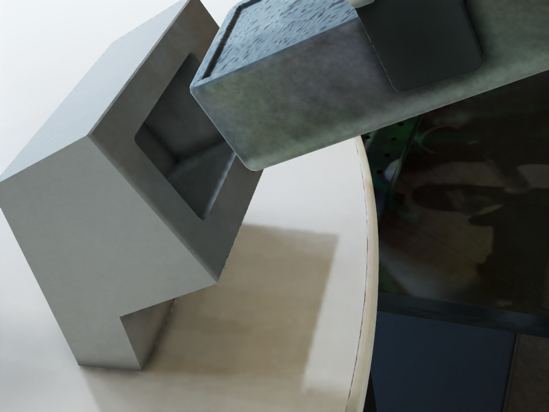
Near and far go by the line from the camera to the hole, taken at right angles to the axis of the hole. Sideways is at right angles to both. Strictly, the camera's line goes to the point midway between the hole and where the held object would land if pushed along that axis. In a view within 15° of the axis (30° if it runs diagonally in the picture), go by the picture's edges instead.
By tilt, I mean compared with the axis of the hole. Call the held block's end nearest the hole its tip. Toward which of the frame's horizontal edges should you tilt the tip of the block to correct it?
Toward the bottom edge
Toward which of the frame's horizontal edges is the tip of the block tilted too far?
Toward the top edge
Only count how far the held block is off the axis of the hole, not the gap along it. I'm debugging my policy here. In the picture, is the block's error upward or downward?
Upward
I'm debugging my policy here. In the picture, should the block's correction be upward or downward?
Downward
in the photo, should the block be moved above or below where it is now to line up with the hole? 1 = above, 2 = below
2
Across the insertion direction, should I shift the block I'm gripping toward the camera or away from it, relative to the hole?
I should shift it away from the camera.
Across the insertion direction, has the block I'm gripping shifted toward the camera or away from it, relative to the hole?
It has shifted toward the camera.
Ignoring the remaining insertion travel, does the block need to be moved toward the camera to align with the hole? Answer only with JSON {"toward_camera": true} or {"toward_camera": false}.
{"toward_camera": false}
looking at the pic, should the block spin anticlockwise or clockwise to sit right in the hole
clockwise
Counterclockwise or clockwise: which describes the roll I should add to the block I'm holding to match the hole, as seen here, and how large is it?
Clockwise, 3°.
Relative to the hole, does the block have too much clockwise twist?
No.
